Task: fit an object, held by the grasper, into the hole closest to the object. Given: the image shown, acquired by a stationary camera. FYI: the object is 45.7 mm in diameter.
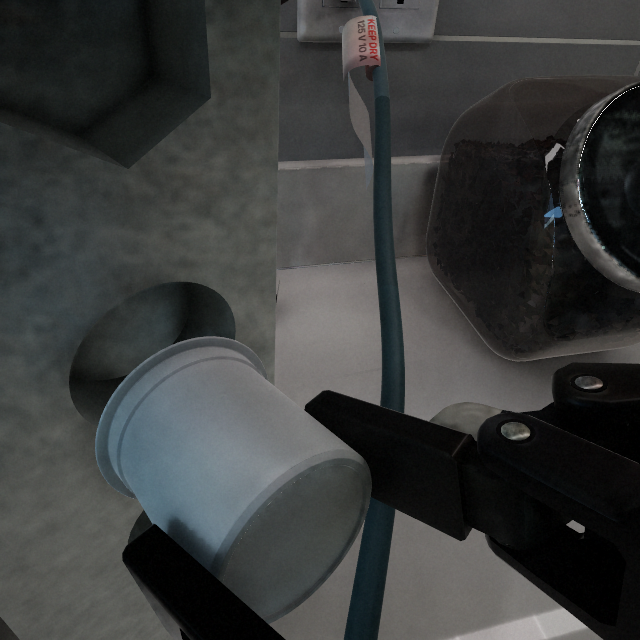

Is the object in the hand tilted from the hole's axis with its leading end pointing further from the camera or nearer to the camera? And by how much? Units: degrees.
10° further
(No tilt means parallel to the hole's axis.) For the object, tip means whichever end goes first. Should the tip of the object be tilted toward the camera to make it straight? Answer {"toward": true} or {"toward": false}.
{"toward": true}
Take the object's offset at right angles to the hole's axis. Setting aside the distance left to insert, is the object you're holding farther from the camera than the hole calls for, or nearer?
Farther
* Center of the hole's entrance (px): (162, 360)
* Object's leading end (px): (190, 418)
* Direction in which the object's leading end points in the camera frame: [-0.64, -0.36, 0.68]
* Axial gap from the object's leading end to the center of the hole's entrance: 0.0172 m
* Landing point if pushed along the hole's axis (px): (158, 380)
